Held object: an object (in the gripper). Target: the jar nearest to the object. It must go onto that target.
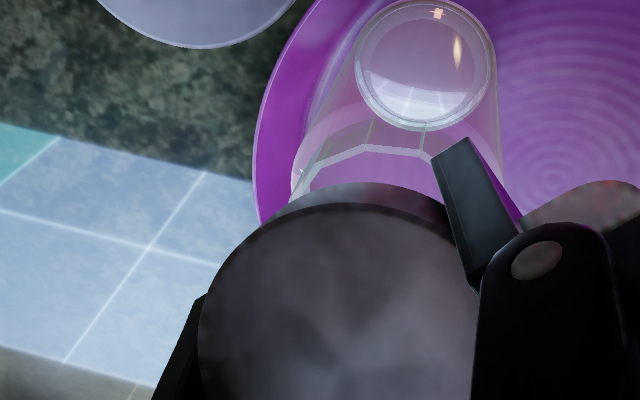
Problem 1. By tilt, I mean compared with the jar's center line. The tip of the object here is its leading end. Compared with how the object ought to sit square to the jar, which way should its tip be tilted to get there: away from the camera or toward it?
Toward it
